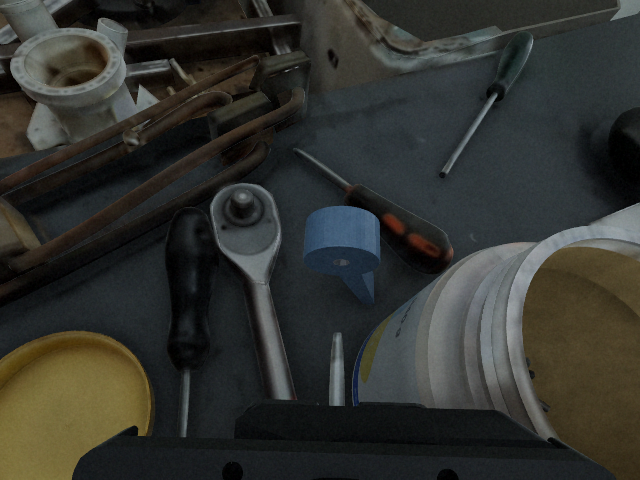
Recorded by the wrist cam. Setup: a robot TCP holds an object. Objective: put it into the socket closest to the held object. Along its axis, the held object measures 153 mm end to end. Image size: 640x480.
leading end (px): (337, 332)

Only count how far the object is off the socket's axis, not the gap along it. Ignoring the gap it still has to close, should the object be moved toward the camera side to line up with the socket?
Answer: Yes
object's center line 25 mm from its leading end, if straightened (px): (335, 389)
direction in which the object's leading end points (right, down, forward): [0.03, -0.96, 0.29]

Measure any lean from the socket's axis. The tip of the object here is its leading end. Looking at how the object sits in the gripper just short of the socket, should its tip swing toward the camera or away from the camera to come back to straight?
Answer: Its tip should swing 9° away from the camera.
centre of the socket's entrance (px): (341, 262)
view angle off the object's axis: 87°
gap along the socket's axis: 34.6 mm
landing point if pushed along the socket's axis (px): (339, 263)
